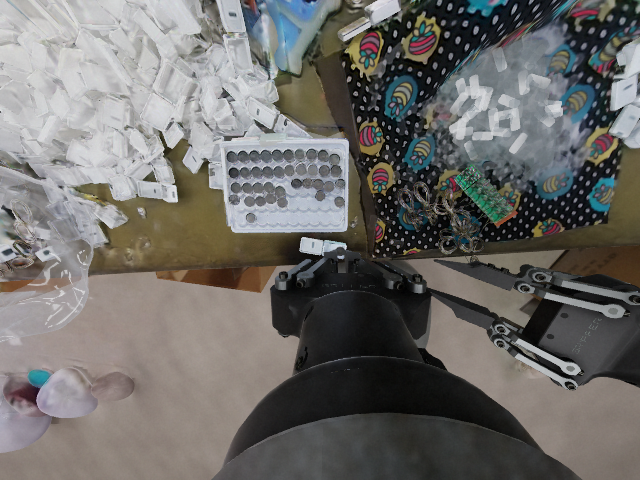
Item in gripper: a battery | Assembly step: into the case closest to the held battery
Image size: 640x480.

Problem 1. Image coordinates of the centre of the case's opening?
[334, 250]
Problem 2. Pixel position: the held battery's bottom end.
[340, 250]
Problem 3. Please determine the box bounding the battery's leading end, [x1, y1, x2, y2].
[334, 246, 345, 255]
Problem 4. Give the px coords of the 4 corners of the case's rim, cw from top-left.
[325, 242], [345, 246], [343, 258], [322, 254]
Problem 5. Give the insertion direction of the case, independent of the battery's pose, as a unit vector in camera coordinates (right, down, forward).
[0.04, -0.26, 0.96]
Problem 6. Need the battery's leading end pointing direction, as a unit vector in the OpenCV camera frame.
[0.05, -0.39, 0.92]
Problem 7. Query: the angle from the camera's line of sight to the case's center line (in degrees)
18 degrees
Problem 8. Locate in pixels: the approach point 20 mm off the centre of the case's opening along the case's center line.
[334, 256]
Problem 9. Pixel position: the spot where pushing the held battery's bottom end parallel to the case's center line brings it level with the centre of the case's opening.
[339, 247]
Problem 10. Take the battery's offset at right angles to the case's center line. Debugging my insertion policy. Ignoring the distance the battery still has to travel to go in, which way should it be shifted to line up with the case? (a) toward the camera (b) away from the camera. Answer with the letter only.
b
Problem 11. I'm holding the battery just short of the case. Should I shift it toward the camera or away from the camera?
I should shift it away from the camera.
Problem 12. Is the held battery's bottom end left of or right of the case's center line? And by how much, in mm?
Right, 6.8 mm
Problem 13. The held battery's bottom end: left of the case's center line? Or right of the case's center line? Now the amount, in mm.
Right, 6.8 mm
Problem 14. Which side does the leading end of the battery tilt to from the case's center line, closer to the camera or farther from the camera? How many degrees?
Hard to tell from this view: probably between 45 degrees closer and 32 degrees farther. I'd look again from closer, or from another side.
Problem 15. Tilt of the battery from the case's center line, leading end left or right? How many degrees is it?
Hard to tell from this view: probably between 66 degrees left and 11 degrees right. A closer look or another angle would help.
